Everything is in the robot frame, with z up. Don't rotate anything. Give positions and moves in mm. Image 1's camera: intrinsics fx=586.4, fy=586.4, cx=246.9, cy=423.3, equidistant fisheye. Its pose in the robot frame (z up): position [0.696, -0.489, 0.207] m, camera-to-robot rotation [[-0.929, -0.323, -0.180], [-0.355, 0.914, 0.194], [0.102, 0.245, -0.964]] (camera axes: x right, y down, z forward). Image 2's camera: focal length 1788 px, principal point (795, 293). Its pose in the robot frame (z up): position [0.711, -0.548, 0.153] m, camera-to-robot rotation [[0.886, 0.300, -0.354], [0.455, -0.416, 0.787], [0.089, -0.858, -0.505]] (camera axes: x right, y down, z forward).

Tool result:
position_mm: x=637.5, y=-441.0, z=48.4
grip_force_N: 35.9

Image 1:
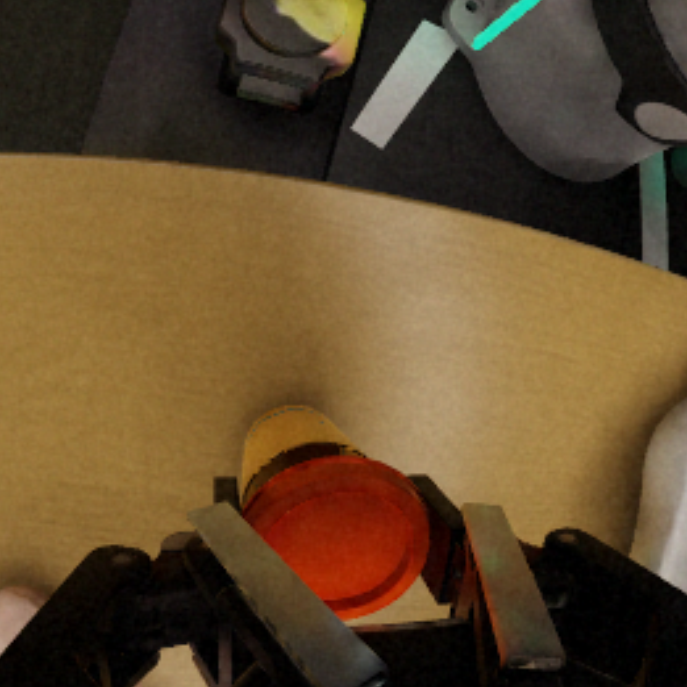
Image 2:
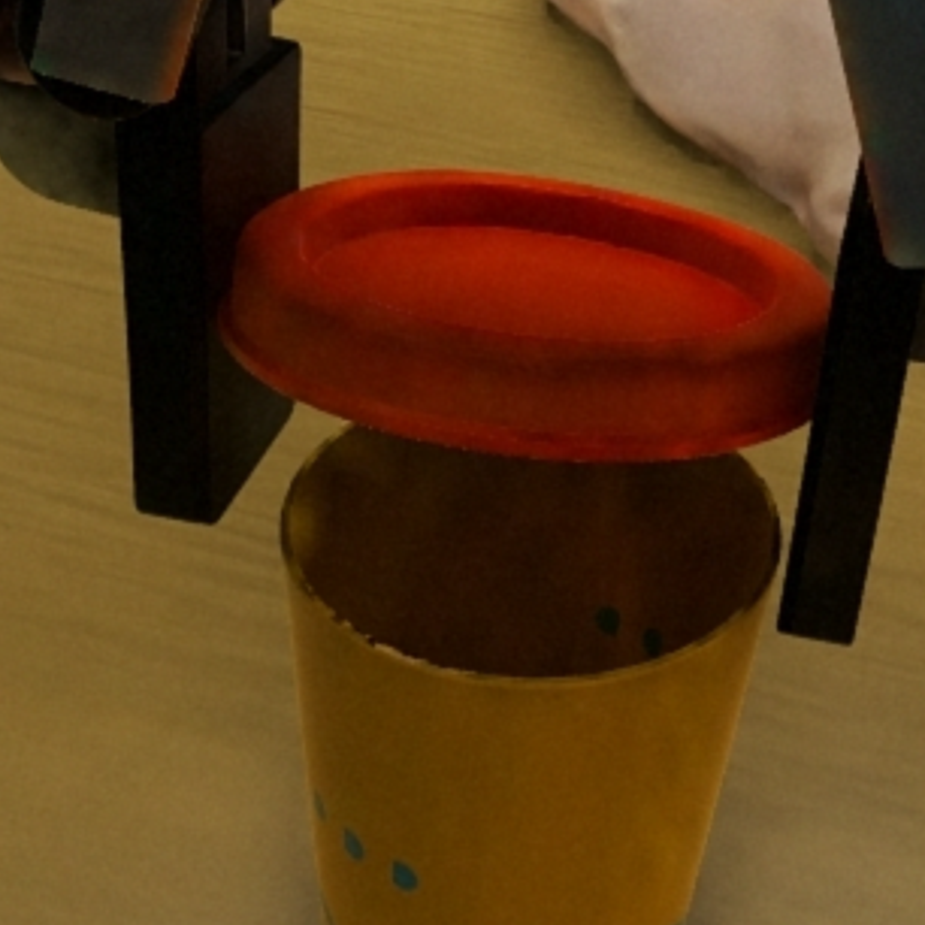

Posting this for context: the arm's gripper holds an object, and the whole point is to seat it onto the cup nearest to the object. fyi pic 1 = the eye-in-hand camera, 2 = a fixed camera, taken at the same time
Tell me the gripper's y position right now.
-441.0
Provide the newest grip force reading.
35.9 N
